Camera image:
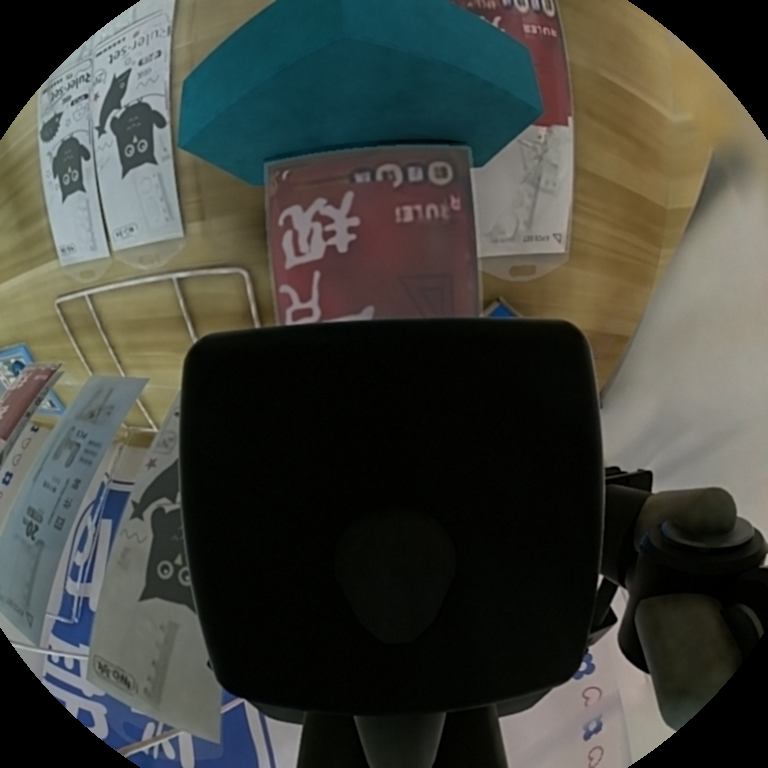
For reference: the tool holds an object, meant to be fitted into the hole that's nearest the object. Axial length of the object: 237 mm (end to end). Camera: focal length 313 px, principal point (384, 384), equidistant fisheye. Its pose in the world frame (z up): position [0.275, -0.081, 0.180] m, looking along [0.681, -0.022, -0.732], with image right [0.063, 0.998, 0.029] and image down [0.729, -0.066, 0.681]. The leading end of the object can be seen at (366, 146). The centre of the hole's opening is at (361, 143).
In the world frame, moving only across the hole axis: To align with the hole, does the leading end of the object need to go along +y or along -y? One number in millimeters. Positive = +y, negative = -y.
-1.6
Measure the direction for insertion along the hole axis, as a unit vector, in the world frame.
[-0.93, 0.00, -0.37]
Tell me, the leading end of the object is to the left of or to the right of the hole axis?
right
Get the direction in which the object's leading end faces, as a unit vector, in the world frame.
[-0.91, -0.01, -0.42]
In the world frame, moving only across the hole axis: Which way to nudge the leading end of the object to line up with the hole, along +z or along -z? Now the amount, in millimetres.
-z, 0.2 mm
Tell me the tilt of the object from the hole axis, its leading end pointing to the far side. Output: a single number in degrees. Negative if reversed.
3
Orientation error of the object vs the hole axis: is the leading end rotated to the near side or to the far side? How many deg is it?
far side, 3°
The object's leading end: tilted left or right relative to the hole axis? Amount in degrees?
0°
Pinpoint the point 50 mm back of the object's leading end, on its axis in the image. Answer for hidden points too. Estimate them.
(375, 264)
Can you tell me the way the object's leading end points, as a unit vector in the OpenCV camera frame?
[-0.08, -0.95, -0.31]
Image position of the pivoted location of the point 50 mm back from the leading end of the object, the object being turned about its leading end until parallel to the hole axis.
(375, 264)
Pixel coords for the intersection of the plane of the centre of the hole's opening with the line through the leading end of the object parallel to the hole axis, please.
(365, 143)
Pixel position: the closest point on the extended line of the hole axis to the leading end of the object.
(362, 147)
